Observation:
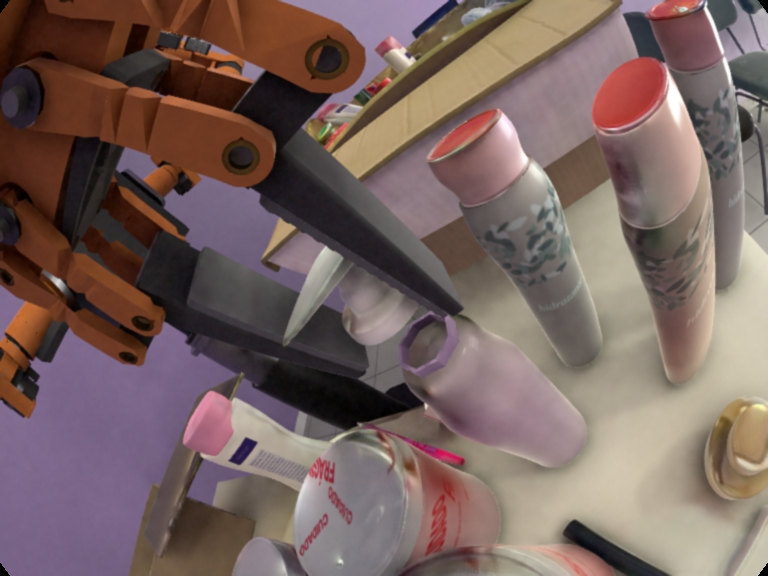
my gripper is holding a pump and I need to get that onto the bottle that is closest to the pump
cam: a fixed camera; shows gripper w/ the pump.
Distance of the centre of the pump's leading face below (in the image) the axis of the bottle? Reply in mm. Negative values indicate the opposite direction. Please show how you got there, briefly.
Leading end at [387, 307], bottle at [422, 340]
Gap along the axis ≈ 21.2 mm
Pushed straight on, it lands at [425, 336]
Its miss has a component of 4.6 px up in the image
Scale that way ≈ 2.66 px/mm
Offset = 4.6 / 2.66 = 1.7 mm
Final answer: -1.7
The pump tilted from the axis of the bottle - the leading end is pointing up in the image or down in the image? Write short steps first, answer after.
Leading end at [387, 307]
20 mm back along its center line: [346, 271]
If it were straight, that would be at [343, 274]
The difference has a component of 3.2 px up in the image
At about 3.2 px/mm, that's 3.2 / 3.2 = 1.0 mm
Its back end leans asin(1.0 / 20) = 3° that way, so its leading end points down in the image
Final answer: Down
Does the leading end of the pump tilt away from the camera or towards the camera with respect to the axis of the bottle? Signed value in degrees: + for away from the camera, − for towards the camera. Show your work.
If it were straight, the pump would be seen about 59° from end-on
It's seen about 58° from end-on
Its back end leans 59 - 58 = 1° towards the camera, so its leading end points away from the camera
Final answer: 1
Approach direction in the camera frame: [0.69, 0.55, 0.47]
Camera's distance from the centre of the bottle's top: 12.3 cm
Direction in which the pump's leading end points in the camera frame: [0.65, 0.59, 0.48]
